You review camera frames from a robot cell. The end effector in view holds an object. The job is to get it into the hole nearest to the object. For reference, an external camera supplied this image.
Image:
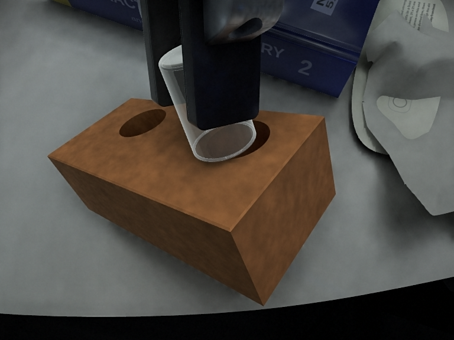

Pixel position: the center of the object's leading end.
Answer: (224, 141)

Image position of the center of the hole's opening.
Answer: (237, 138)

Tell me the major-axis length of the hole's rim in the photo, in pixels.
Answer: 66

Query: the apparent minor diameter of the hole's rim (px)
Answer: 34

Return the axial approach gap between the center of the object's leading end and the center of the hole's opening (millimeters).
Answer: 2.2

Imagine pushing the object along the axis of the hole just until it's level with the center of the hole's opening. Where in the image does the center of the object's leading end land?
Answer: (225, 145)

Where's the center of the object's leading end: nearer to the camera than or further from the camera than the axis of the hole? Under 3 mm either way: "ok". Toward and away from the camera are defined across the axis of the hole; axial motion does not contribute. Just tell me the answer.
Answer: ok

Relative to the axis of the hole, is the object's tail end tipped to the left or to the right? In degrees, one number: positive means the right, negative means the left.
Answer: 0
